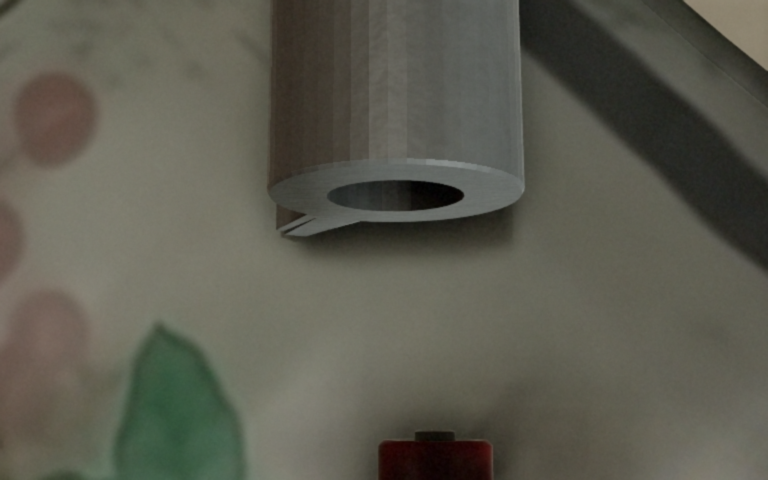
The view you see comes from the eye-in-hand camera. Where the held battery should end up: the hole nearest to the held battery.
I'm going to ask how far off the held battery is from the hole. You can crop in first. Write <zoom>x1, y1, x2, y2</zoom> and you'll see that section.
<zoom>230, 60, 650, 480</zoom>
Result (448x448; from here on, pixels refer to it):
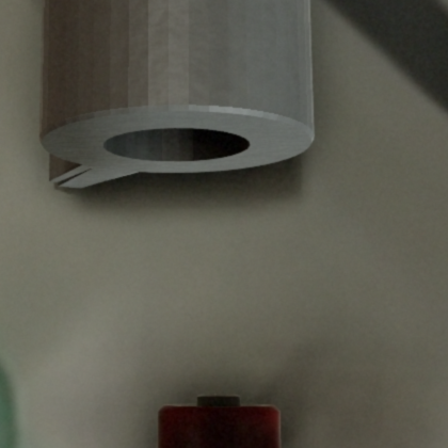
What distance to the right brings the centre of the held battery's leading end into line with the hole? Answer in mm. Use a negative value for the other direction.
-5
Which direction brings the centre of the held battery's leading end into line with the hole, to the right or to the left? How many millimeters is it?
left, 5 mm
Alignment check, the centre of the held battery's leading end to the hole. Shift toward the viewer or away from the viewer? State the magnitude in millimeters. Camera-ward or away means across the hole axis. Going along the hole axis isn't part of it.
away, 2 mm
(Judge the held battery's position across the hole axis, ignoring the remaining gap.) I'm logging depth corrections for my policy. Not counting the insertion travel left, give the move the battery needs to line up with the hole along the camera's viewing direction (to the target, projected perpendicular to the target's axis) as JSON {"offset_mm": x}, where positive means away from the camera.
{"offset_mm": 2}
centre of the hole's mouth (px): (176, 146)
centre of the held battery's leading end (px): (218, 394)
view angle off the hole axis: 77°
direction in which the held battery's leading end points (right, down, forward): [0.00, -0.98, 0.18]
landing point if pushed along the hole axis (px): (215, 142)
